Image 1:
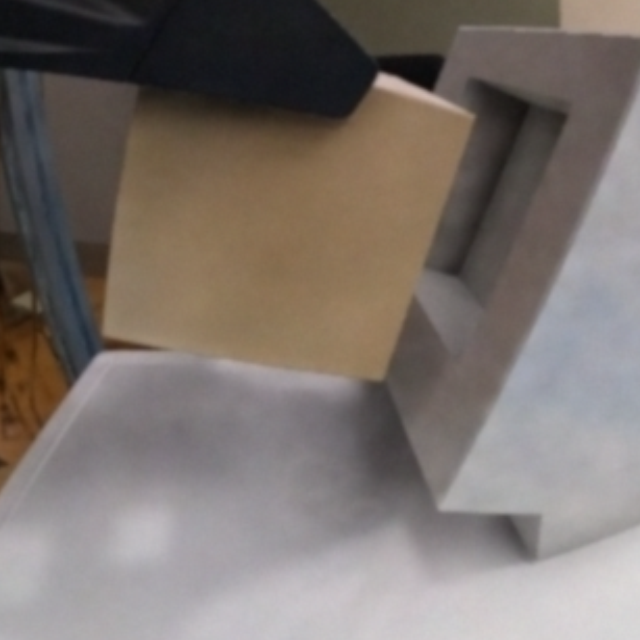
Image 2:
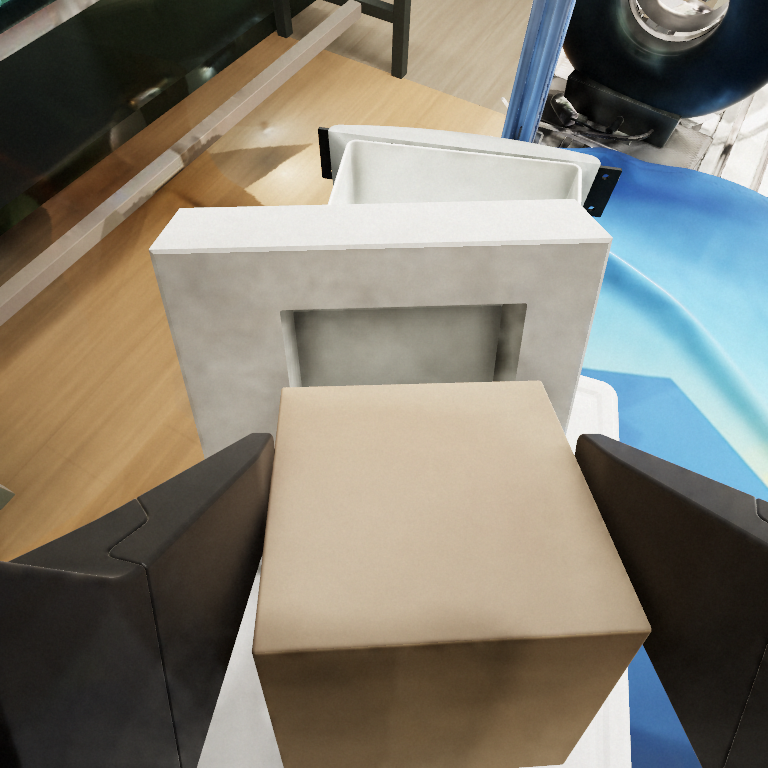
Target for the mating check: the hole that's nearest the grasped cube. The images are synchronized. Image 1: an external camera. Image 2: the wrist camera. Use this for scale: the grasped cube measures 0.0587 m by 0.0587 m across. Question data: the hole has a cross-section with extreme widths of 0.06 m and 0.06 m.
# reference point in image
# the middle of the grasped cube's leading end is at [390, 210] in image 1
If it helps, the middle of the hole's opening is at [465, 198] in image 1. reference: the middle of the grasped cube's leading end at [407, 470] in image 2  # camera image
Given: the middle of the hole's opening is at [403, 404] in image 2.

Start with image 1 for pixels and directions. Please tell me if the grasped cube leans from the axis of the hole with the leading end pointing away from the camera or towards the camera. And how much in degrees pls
1 degree away

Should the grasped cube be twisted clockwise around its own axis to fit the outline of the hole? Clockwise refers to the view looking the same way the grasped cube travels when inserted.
No

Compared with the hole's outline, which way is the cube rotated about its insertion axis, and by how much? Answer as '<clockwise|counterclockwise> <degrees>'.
clockwise 2

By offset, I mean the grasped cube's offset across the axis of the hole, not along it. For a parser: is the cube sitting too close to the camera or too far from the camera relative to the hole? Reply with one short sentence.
It is too far from the camera.

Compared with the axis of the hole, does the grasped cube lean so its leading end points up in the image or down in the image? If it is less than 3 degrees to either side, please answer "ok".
Up
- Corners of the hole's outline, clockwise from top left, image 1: [469, 75], [573, 102], [458, 366], [395, 261]
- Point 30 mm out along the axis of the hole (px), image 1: [351, 161]
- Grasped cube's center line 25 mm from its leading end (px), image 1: [289, 187]
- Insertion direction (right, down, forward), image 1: [0.89, 0.27, 0.36]
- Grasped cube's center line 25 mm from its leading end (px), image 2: [418, 555]
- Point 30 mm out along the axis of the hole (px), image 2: [412, 485]
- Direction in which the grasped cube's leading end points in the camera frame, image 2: [-0.07, -0.64, 0.77]
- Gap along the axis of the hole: 16.9 mm
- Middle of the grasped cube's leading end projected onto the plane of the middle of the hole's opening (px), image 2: [402, 428]
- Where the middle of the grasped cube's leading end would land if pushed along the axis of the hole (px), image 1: [452, 229]
